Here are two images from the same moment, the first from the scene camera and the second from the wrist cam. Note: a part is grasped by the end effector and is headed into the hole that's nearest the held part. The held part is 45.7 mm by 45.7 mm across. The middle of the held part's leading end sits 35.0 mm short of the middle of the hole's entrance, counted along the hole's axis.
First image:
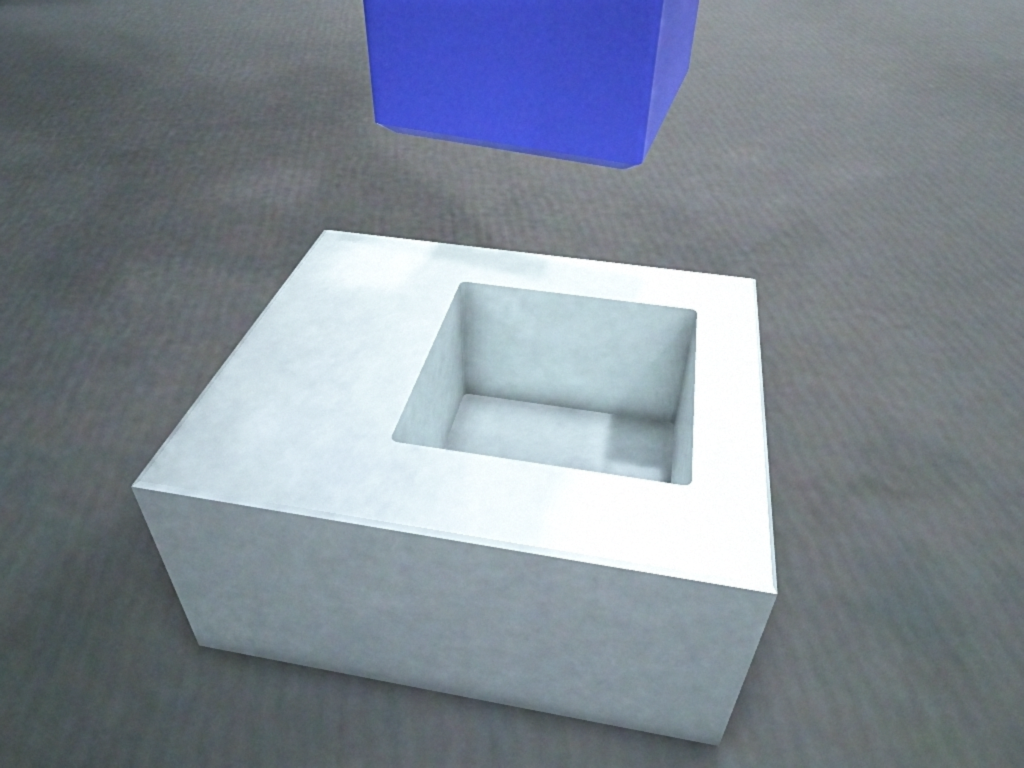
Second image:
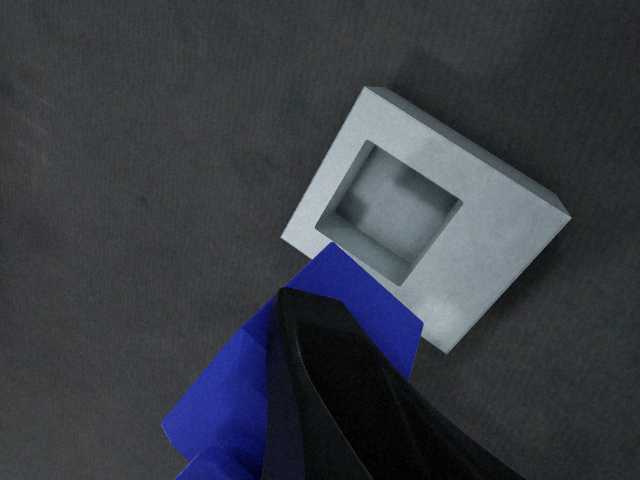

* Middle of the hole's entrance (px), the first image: (559, 368)
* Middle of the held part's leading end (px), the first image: (542, 104)
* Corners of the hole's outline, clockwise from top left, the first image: (460, 281), (697, 309), (691, 486), (389, 441)
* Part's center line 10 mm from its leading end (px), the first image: (544, 48)
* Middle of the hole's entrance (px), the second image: (383, 216)
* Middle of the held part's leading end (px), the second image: (342, 317)
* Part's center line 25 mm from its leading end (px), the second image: (321, 350)
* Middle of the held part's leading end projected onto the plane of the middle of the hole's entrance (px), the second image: (364, 282)
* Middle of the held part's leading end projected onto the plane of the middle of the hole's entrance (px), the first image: (535, 268)

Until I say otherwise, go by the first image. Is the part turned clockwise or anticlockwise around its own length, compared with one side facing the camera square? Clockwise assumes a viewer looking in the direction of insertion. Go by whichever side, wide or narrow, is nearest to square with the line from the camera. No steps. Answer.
Clockwise

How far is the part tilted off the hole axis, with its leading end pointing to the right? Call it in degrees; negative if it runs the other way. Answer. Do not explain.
0

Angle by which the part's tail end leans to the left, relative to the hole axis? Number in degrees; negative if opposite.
0

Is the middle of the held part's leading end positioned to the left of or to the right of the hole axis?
Left

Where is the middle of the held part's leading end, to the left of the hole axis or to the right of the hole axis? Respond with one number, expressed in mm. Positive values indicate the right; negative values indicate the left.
-5.6

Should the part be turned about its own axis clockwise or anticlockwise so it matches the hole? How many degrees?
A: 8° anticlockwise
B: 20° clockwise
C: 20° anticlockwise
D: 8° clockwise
A

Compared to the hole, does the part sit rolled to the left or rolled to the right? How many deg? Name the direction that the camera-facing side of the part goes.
Left, 8°

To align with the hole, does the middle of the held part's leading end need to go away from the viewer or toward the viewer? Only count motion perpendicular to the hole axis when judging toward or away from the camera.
Toward

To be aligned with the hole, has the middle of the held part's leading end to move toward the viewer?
Yes
